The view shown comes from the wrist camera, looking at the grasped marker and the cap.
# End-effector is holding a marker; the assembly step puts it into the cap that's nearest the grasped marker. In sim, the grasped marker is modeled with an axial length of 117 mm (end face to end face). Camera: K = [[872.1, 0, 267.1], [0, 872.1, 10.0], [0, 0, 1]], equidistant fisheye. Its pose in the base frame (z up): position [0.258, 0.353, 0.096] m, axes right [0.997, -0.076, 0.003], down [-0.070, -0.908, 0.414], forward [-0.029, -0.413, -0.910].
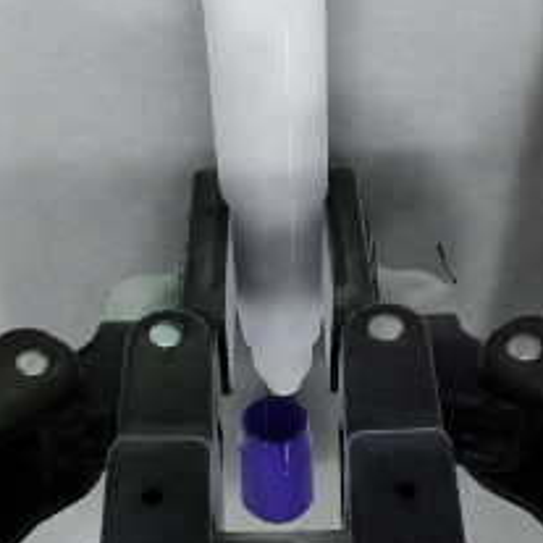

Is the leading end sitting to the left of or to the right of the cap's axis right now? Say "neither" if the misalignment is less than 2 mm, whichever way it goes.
right
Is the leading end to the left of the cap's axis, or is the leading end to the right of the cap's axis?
right
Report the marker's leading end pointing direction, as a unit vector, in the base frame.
[-0.03, -1.00, -0.03]
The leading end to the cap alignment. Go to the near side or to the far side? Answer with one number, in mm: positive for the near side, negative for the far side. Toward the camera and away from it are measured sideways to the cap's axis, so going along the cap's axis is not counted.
-0.1
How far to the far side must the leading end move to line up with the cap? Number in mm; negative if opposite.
0.1
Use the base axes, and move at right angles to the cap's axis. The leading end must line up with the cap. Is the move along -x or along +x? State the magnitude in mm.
-x, 2.8 mm
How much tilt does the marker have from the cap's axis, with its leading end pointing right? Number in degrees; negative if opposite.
1
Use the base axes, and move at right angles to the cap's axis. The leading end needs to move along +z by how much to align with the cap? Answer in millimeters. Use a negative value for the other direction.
-0.1
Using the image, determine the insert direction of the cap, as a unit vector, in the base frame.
[-0.05, -1.00, 0.00]
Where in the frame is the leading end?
(287, 400)
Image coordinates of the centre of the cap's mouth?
(274, 419)
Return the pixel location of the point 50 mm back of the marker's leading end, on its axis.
(278, 225)
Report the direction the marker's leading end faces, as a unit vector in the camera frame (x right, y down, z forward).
[0.05, 0.90, 0.44]
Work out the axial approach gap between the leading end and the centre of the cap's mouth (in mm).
6.9 mm
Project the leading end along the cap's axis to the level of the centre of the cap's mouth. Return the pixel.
(287, 419)
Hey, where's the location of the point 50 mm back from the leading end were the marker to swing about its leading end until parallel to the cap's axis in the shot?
(282, 221)
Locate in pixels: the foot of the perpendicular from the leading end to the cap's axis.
(273, 400)
